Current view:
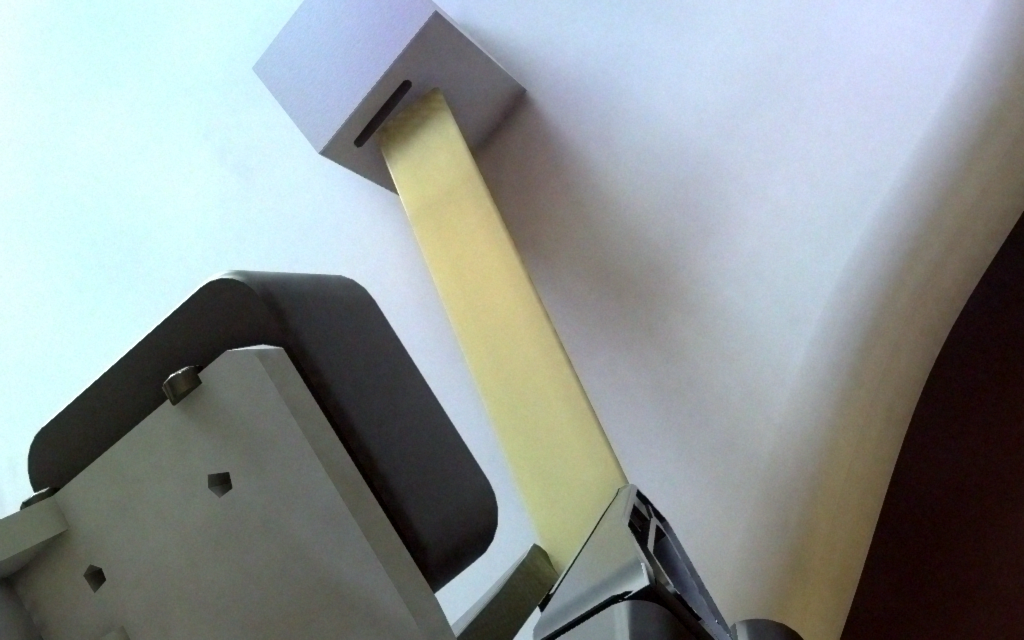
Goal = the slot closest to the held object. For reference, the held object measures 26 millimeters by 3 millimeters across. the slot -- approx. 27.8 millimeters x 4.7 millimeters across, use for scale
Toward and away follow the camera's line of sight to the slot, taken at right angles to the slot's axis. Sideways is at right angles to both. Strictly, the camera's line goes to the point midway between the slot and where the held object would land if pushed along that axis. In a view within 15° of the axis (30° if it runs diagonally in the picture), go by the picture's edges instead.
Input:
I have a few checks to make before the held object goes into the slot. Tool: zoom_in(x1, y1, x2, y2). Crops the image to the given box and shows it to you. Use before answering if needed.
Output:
zoom_in(240, 0, 590, 350)
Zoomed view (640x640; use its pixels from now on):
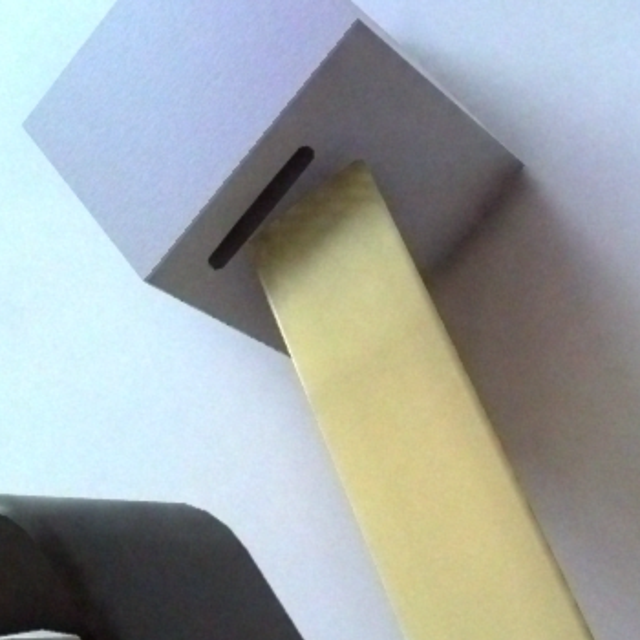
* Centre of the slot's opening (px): [260, 208]
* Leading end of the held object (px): [305, 205]
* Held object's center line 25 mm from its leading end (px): [349, 305]
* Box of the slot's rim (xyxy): [207, 145, 314, 270]
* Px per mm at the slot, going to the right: 5.7
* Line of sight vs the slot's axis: 46°
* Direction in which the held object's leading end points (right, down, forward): [-0.36, -0.79, 0.50]
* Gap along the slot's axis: 4.9 mm
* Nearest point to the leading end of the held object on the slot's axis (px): [274, 224]
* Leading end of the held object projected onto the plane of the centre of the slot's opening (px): [291, 189]
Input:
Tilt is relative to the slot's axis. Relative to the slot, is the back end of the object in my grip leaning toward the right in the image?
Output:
No
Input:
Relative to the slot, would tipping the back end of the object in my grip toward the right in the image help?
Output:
Yes
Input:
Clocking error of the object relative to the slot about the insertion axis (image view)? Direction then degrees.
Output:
CW 5 deg
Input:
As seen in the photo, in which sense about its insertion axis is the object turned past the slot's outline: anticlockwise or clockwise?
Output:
clockwise
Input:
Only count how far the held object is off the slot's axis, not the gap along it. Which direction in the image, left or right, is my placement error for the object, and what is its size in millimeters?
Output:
Right, 6.3 mm
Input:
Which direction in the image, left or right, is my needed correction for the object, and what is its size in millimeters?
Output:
Left, 6.3 mm
